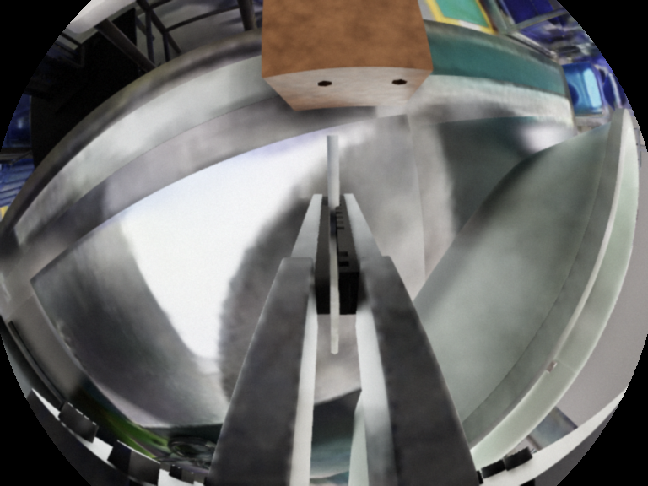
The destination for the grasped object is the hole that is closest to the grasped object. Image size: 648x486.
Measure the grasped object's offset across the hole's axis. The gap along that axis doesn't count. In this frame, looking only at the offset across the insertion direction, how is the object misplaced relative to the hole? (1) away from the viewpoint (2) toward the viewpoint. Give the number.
1
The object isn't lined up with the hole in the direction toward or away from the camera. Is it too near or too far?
Too far
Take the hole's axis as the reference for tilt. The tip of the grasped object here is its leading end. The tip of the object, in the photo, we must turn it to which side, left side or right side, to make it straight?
left
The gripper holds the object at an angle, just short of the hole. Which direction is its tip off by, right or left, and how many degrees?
Right, 2 degrees
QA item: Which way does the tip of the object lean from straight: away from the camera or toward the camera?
The tip leans 10° toward the camera.
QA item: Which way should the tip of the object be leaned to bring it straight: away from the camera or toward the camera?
The tip should be leaned 10° away from the camera.
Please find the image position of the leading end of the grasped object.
[332, 135]
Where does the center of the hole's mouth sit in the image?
[324, 83]
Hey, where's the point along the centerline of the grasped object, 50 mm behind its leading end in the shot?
[334, 265]
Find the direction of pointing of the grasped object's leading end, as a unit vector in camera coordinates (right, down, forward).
[-0.03, -0.89, -0.45]
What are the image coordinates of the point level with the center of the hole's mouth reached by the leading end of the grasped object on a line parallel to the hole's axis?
[329, 85]
